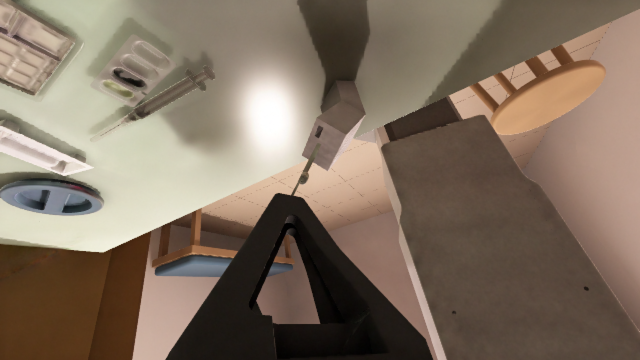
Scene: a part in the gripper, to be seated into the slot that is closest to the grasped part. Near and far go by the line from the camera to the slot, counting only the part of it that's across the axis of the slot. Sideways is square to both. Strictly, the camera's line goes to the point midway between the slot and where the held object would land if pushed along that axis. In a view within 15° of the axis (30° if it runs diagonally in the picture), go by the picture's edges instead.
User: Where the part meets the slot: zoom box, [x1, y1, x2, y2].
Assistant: [260, 80, 360, 180]
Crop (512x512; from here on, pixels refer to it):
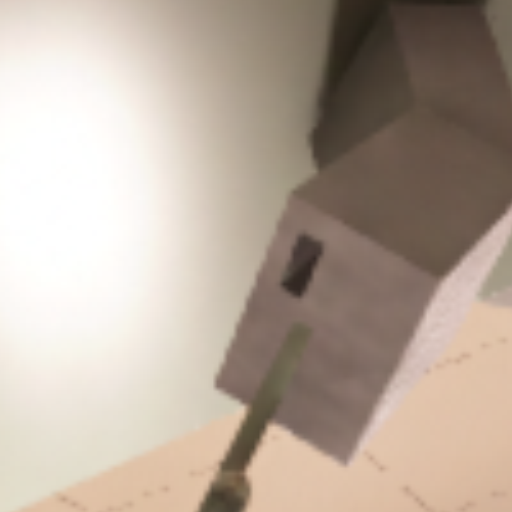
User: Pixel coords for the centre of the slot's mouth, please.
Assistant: (301, 265)
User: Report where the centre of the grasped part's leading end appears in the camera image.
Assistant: (300, 334)
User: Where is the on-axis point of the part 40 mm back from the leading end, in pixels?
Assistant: (219, 497)
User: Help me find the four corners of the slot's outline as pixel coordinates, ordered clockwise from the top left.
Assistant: (301, 231), (325, 245), (301, 299), (278, 285)
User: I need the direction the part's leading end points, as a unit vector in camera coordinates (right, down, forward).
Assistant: [0.22, -0.57, 0.79]
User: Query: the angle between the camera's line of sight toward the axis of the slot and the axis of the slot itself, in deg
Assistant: 31°
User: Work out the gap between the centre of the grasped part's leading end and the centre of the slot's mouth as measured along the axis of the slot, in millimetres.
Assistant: 16.1 mm
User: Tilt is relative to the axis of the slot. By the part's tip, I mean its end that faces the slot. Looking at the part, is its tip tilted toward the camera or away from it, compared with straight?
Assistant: away
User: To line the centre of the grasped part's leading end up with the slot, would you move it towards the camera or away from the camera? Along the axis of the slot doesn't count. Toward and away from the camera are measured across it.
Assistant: away
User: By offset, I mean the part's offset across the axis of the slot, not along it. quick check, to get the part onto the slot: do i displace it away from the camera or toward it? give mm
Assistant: away from the camera, 2.5 mm
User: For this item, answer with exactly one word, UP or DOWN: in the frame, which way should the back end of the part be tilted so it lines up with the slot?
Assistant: UP
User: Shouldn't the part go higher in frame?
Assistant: Yes
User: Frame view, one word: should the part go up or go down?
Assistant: up
